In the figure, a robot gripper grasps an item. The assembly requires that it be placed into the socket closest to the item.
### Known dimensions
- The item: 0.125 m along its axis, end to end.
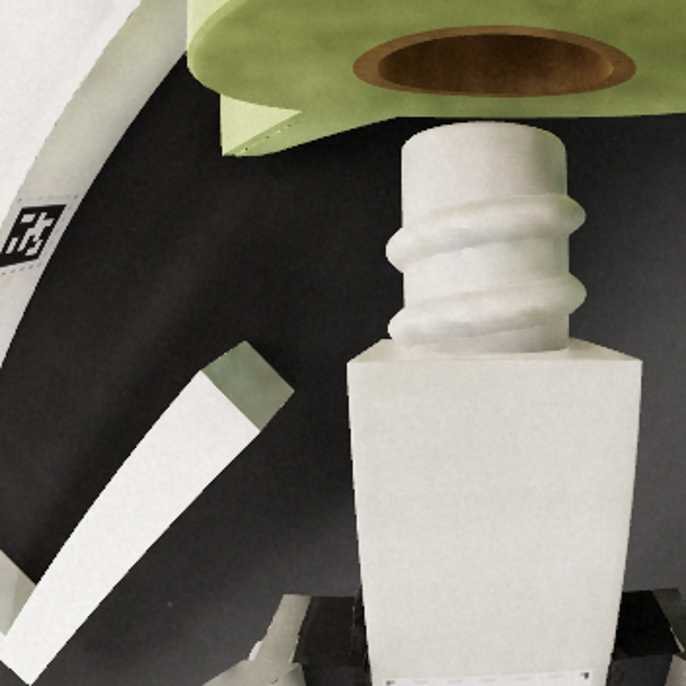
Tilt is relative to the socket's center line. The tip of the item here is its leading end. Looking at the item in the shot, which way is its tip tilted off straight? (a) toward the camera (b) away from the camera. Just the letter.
b

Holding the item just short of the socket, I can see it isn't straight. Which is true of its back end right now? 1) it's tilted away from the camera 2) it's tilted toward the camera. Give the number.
2

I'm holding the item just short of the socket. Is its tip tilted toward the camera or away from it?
Away from the camera.

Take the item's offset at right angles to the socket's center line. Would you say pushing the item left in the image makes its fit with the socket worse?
Yes
